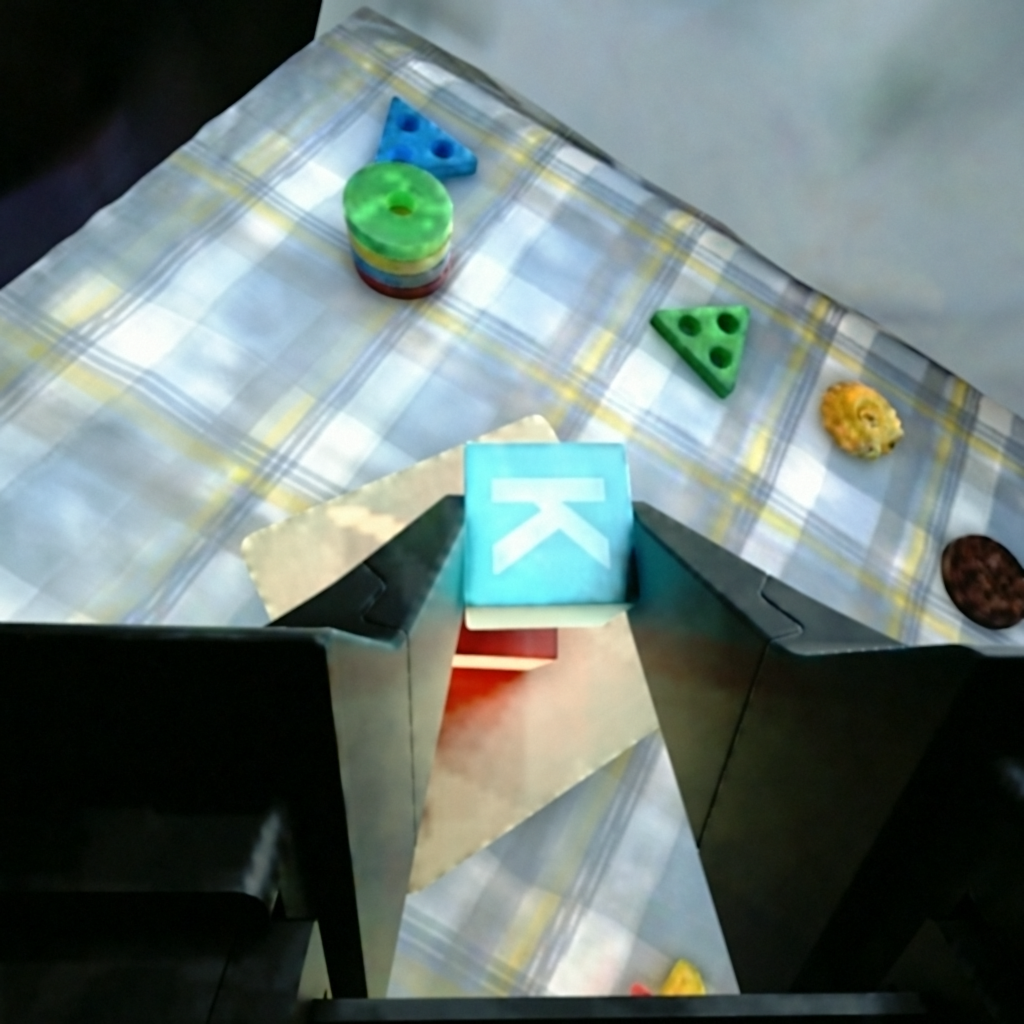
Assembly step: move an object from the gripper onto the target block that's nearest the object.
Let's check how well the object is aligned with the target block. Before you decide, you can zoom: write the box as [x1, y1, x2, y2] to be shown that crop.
[380, 450, 670, 740]
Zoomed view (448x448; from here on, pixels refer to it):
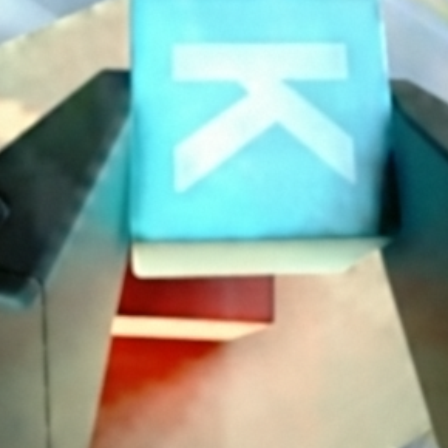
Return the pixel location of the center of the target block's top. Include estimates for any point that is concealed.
[191, 230]
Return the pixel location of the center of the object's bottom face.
[236, 170]
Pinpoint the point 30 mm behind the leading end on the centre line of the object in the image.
[262, 108]
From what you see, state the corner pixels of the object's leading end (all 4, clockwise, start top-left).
[133, 73], [330, 72], [345, 273], [134, 277]
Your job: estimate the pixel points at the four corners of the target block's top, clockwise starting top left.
[107, 138], [276, 152], [277, 325], [97, 317]
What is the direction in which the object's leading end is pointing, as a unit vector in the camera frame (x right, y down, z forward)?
[-0.06, 0.31, 0.95]
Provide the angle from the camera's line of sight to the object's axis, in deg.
14°
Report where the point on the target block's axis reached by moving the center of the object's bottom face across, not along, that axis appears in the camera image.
[230, 194]
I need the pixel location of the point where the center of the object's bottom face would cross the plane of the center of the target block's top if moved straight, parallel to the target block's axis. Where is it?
[196, 210]
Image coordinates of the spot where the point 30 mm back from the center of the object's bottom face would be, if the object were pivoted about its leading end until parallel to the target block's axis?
[302, 103]
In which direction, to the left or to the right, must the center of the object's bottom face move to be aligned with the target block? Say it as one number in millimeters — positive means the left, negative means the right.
1
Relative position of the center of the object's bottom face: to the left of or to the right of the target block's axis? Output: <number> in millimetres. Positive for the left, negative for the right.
-1
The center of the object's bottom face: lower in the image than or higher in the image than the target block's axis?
Higher
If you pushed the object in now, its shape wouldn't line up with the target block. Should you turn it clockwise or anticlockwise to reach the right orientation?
Turn it clockwise.
